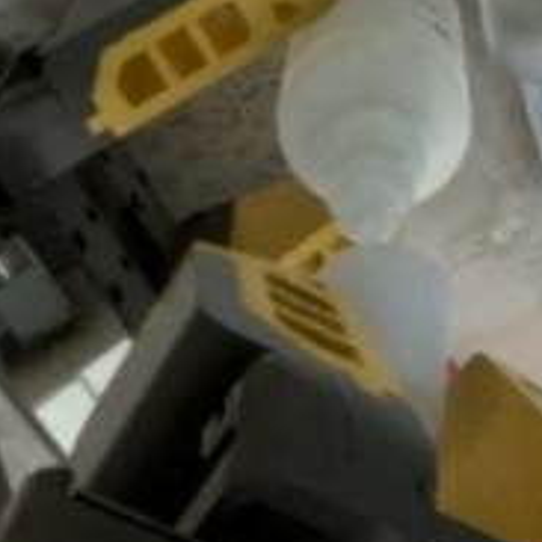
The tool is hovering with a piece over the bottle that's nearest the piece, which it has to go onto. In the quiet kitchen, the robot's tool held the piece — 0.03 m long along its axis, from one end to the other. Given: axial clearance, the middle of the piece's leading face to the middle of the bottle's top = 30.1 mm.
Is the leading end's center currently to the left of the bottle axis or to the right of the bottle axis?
right

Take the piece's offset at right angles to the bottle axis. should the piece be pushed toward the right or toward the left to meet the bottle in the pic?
toward the left

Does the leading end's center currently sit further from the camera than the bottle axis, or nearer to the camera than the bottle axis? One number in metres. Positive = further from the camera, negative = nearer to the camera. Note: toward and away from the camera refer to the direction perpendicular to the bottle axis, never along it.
-0.005

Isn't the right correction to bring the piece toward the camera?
No

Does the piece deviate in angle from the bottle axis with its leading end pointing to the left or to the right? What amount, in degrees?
right, 2°

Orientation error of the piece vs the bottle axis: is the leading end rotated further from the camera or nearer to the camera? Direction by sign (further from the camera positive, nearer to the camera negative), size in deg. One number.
-4

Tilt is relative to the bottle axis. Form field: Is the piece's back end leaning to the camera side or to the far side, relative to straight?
The back end leans 4° to the far side.

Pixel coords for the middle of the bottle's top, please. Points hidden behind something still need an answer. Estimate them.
[368, 234]

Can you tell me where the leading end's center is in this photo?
[382, 299]

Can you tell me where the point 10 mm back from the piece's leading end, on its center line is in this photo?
[380, 337]

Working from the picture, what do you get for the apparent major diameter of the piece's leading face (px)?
146 px

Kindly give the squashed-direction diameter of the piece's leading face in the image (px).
116 px

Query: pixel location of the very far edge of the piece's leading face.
[381, 356]

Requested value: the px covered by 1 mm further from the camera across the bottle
4.5

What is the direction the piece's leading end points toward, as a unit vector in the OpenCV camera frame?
[0.06, -0.52, 0.85]

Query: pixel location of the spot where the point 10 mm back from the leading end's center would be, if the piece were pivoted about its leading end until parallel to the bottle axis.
[382, 333]

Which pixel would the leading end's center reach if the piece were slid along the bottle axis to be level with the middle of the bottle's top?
[383, 211]
